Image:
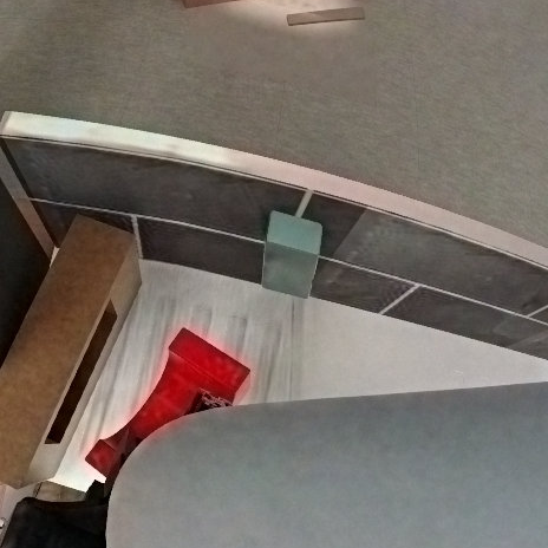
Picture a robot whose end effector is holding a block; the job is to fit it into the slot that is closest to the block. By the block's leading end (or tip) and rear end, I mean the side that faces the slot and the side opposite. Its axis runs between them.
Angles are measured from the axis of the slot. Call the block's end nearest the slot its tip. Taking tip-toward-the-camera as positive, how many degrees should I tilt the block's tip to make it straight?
12 degrees
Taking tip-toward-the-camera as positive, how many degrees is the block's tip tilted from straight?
-12 degrees
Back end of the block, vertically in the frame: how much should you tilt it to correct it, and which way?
12°, up
